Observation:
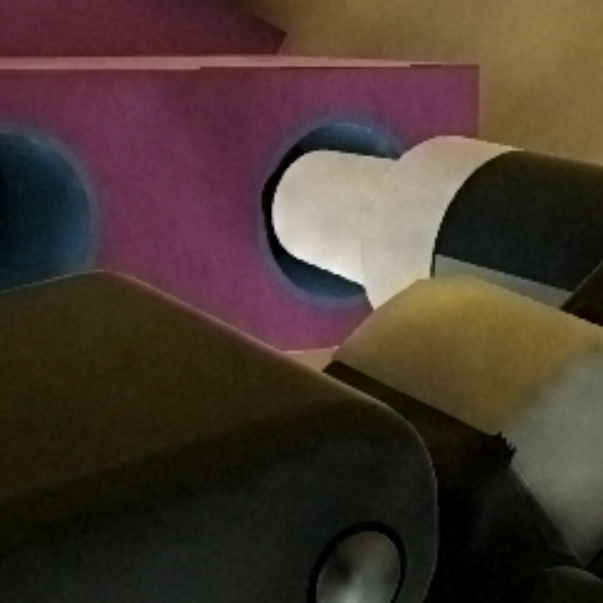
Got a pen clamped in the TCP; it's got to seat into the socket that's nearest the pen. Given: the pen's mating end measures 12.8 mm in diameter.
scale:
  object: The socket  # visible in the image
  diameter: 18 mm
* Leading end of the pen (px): x=275, y=194
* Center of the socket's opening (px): x=341, y=211
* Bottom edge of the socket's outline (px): x=325, y=298
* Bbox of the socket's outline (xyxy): [265, 123, 413, 298]
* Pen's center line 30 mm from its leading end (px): x=500, y=255
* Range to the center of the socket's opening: 19.1 cm
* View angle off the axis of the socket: 34 deg
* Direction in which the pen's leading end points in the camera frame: [-0.60, -0.16, 0.79]
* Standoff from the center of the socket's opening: 7 mm
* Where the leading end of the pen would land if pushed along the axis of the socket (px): x=241, y=188
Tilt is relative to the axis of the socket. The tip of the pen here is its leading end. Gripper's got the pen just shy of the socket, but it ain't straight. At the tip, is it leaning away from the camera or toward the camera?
Toward
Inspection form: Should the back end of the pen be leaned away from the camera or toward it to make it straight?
The back end should be leaned 9° toward the camera.
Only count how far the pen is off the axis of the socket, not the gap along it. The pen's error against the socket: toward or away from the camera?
Toward
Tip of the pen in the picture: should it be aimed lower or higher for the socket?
lower
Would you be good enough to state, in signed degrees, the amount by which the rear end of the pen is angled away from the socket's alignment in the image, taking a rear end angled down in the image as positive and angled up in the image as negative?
+4°
